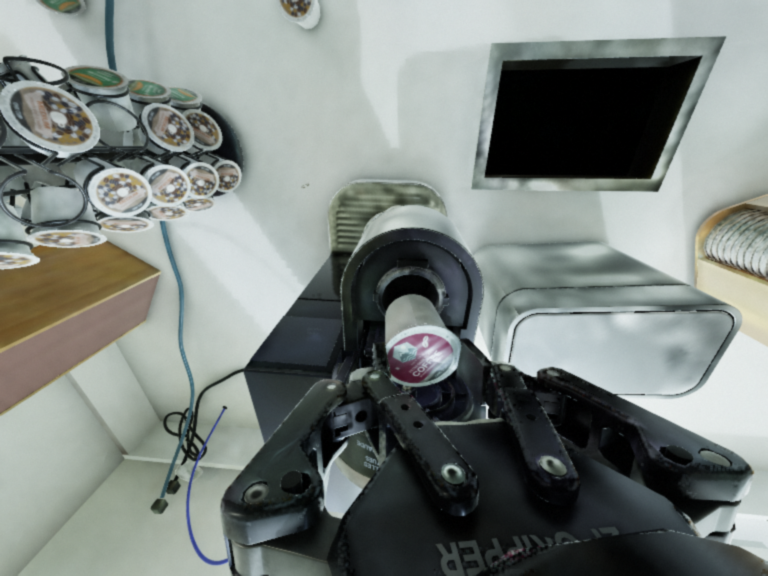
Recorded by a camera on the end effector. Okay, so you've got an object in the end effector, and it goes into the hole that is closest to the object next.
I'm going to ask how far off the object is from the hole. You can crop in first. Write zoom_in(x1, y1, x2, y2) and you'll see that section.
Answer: zoom_in(330, 220, 480, 370)
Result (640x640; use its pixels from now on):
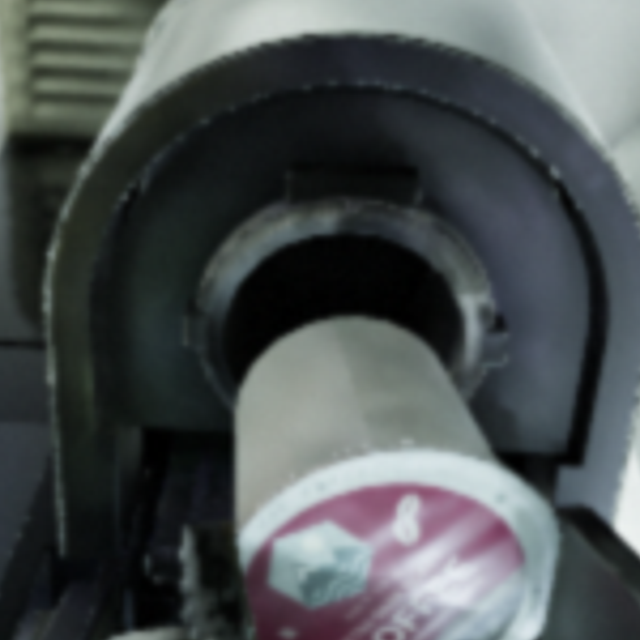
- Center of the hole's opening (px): [343, 342]
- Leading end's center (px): [341, 406]
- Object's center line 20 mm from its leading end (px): [361, 479]
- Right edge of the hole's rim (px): [465, 343]
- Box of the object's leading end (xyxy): [235, 314, 447, 489]
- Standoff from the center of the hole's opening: 23 mm
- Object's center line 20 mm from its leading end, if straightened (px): [341, 474]
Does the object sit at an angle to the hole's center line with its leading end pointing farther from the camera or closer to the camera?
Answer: Closer
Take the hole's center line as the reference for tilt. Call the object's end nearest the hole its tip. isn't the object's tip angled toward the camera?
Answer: yes
